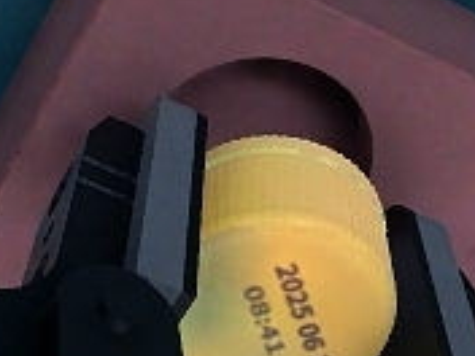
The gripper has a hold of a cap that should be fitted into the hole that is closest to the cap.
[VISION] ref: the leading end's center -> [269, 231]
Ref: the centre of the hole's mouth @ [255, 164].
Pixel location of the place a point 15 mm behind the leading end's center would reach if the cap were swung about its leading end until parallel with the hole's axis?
[285, 308]

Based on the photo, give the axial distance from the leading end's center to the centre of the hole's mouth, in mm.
12.9 mm

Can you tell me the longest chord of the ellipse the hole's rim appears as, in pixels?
241 px

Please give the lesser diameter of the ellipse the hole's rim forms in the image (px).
199 px

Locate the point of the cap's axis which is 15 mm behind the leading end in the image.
[272, 310]

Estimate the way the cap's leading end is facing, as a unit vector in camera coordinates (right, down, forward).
[-0.04, -0.45, 0.89]

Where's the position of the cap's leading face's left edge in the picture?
[155, 249]

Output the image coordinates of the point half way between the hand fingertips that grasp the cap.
[269, 238]

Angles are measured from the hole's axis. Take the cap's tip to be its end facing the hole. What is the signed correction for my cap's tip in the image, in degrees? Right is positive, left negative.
-6°

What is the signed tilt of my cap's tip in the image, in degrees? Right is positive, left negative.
6°

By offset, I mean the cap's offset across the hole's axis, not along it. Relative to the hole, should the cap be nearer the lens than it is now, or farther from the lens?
Nearer

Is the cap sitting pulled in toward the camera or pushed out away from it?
Pushed out away from the camera, 2.2 mm.

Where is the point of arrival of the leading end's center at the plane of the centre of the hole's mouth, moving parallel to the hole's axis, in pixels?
[257, 176]

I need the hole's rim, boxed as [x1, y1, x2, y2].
[134, 58, 373, 259]

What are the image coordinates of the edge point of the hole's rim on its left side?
[136, 190]

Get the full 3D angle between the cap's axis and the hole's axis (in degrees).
6°
